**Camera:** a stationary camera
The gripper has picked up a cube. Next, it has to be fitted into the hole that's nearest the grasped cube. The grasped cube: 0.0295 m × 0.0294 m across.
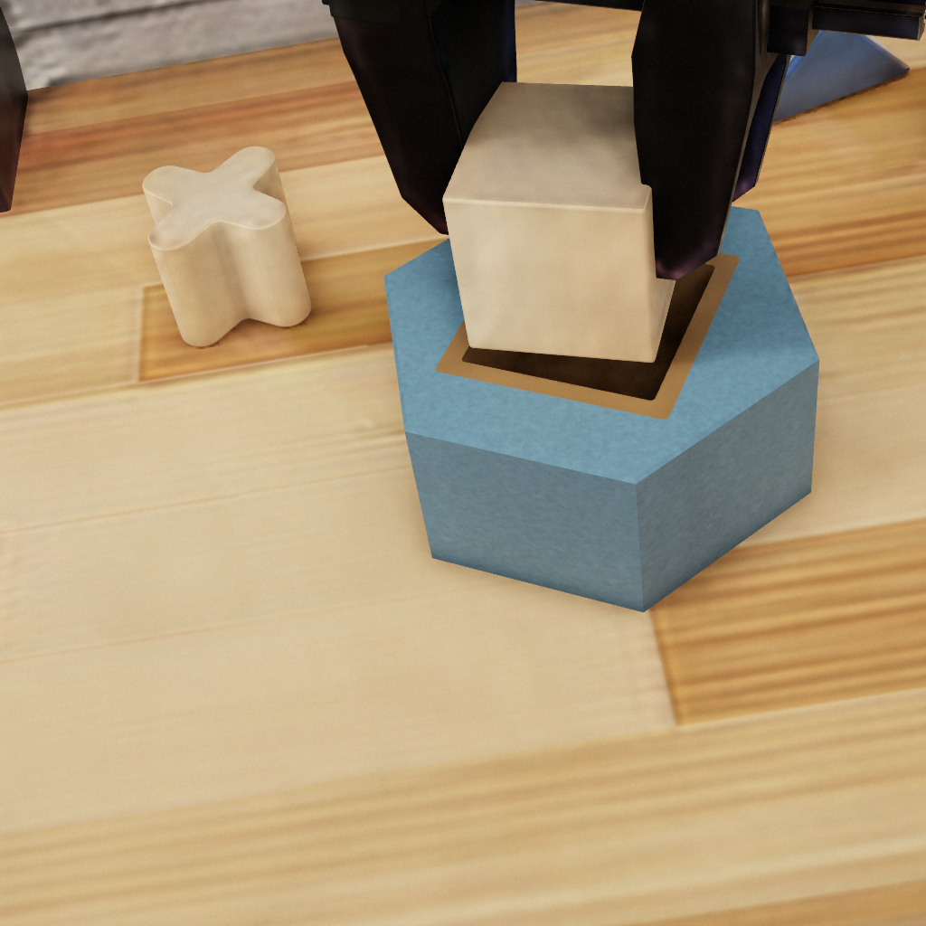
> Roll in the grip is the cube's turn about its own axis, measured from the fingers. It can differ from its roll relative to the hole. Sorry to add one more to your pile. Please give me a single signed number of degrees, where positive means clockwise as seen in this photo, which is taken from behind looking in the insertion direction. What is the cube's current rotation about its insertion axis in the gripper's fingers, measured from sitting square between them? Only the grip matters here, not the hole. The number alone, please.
-8
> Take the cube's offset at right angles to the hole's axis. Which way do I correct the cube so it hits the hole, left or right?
right
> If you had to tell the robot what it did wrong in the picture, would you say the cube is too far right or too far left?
I'd say it's too far left.
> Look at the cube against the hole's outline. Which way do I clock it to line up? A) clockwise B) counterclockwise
A
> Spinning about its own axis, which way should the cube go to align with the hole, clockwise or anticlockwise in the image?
It should go clockwise.
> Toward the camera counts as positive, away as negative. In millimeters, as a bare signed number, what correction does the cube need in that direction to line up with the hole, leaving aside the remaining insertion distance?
4.2
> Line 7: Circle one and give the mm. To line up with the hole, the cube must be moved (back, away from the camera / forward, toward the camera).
Forward, toward the camera, 4.2 mm
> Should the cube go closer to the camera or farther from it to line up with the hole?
Closer
